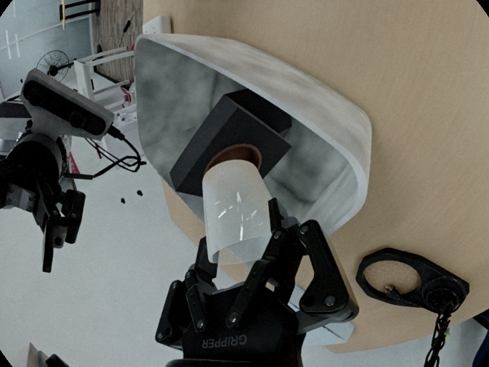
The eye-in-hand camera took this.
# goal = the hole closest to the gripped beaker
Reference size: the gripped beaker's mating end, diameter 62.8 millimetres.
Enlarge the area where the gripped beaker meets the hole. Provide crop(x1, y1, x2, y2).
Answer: crop(110, 110, 290, 290)
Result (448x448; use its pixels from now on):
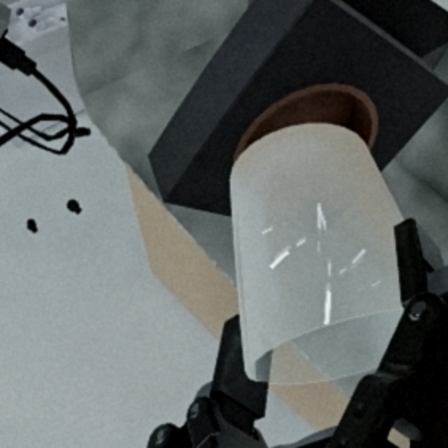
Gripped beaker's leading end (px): (300, 172)
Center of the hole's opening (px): (308, 151)
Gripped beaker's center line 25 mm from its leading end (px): (313, 221)
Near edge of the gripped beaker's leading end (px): (272, 132)
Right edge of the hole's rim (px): (369, 111)
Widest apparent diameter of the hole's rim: 147 px
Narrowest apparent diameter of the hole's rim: 95 px
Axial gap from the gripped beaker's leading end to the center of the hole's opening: 9.2 mm
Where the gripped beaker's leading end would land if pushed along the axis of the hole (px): (291, 158)

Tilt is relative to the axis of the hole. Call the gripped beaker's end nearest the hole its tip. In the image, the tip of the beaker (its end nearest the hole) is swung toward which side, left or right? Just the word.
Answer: right

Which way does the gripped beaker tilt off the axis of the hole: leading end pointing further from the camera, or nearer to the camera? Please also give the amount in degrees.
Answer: Nearer, 0.7 degrees
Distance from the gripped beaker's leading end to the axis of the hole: 8.2 mm
